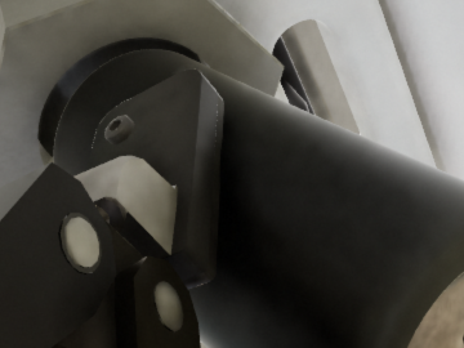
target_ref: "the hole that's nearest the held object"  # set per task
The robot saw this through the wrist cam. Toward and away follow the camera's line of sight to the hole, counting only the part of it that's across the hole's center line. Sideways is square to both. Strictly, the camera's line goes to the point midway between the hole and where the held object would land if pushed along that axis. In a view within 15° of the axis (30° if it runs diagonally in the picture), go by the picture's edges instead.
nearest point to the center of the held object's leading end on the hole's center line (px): [141, 140]
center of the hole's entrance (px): [134, 126]
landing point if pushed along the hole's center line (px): [133, 125]

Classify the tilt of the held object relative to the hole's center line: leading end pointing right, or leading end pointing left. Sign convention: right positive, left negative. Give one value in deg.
-13.2

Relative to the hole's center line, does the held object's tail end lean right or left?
right
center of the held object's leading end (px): [140, 139]
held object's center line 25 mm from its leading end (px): [194, 179]
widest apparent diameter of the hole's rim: 194 px
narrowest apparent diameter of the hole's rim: 162 px
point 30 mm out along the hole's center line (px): [172, 202]

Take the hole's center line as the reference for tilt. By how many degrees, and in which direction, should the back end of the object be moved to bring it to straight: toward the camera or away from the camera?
6.0°, away from the camera
